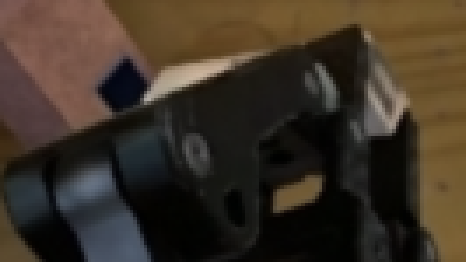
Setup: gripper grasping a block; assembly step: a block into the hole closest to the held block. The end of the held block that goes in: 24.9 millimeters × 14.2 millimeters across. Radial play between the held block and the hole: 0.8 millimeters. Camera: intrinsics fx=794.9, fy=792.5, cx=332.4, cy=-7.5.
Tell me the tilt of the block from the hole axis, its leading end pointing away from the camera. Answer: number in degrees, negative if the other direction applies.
-2
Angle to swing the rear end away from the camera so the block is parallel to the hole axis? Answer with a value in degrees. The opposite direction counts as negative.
-2
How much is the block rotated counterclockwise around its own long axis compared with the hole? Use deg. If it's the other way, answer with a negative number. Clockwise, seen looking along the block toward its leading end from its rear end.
3
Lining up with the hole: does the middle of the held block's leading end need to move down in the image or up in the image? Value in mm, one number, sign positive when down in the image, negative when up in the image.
-4
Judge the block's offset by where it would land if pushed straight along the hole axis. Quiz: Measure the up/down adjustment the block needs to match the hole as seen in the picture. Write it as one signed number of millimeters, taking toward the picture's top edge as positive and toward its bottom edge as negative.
+4 mm
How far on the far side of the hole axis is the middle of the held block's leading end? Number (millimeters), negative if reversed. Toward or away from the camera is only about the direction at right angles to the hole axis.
3
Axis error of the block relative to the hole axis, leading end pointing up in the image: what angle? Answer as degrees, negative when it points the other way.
-1
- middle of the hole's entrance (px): [136, 104]
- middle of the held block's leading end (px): [175, 112]
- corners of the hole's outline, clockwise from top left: [127, 56], [172, 117], [145, 152], [96, 90]
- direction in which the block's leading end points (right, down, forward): [-0.82, 0.18, 0.55]
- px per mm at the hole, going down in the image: 3.2
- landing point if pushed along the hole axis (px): [145, 115]
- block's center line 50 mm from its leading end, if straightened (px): [300, 100]
